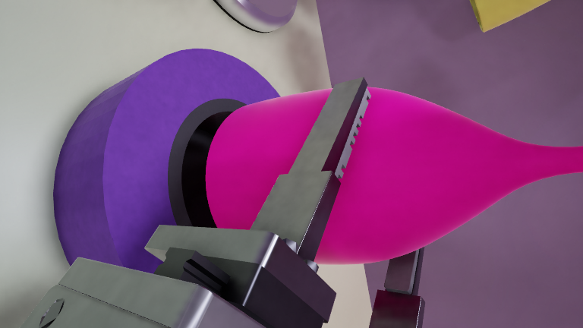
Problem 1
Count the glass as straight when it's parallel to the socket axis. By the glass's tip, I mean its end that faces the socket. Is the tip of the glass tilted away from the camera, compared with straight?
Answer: Yes
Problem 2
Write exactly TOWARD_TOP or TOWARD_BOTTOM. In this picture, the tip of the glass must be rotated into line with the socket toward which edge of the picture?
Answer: TOWARD_BOTTOM
